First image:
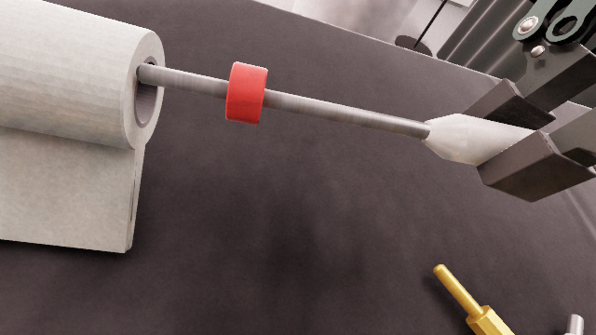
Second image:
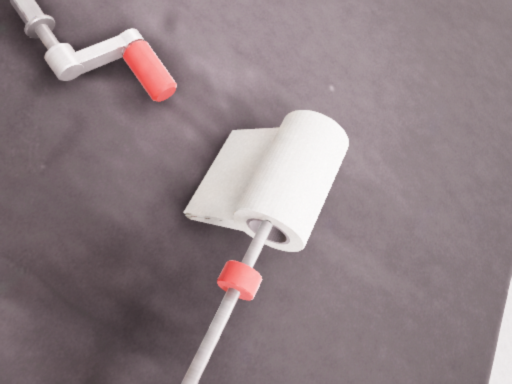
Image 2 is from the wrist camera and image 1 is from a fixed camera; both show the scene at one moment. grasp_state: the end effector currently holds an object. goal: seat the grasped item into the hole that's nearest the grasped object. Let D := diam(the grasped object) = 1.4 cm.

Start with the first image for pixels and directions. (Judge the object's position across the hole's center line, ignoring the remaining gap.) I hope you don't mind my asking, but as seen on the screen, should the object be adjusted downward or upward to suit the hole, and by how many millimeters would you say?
Downward, 4.5 mm

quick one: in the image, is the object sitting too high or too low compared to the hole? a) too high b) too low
a

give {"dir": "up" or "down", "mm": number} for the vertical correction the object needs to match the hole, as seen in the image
{"dir": "down", "mm": 4.5}

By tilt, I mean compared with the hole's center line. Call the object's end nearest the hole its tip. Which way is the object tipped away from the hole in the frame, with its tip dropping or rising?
dropping

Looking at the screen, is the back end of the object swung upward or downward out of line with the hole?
upward

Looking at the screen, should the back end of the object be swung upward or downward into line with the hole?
downward

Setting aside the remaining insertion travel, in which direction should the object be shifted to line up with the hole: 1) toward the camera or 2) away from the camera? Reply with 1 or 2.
2

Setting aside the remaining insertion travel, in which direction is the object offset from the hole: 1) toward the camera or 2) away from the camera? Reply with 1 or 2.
1

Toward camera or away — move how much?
9.6 mm away from the camera.

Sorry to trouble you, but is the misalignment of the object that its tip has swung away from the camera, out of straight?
Yes
